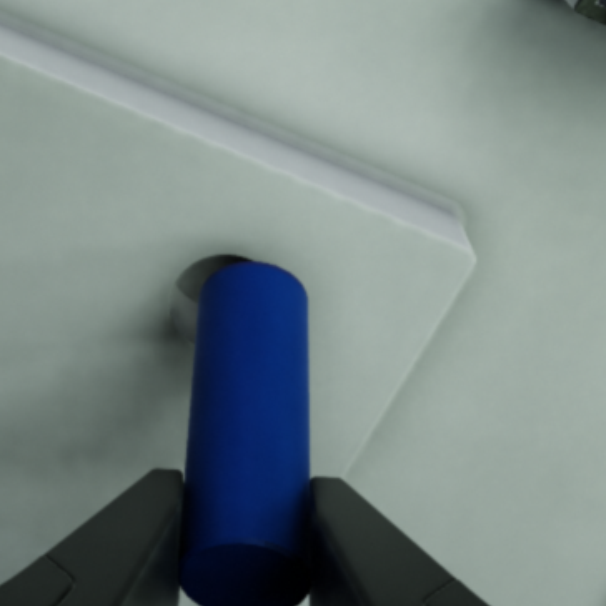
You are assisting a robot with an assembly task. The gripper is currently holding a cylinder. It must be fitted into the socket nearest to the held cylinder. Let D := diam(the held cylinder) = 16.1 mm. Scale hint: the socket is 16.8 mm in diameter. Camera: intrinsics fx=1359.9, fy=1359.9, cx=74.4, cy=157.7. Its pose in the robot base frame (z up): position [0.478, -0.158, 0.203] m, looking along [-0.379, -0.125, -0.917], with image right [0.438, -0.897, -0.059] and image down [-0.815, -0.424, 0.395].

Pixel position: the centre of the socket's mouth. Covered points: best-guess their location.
[225, 304]
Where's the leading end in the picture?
[253, 299]
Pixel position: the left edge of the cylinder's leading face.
[198, 300]
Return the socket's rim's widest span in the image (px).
111 px
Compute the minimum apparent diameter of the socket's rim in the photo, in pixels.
96 px
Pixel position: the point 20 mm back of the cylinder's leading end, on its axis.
[249, 400]
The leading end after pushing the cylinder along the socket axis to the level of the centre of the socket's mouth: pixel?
[251, 284]
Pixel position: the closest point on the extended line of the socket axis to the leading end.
[226, 319]
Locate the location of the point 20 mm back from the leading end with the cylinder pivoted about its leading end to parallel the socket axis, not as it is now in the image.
[262, 372]
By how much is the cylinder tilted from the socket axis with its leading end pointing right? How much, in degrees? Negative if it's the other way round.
+6
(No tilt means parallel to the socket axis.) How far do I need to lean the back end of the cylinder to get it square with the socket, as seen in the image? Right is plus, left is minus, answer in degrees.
6°
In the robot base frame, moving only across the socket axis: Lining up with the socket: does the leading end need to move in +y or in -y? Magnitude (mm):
+y, 2 mm
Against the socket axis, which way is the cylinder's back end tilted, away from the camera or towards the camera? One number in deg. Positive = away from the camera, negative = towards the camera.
+14
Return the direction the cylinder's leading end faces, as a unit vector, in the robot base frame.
[0.25, 0.05, -0.97]
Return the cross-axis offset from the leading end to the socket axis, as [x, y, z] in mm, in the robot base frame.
[-4.9, 1.9, 0.0]
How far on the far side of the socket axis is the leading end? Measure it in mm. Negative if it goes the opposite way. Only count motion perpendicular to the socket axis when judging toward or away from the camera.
-3
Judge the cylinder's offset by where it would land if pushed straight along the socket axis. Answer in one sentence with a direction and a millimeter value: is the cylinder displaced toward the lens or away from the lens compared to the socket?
It is displaced 3 mm toward the lens.
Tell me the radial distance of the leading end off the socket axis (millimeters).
5 mm
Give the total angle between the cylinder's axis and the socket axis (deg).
15 degrees
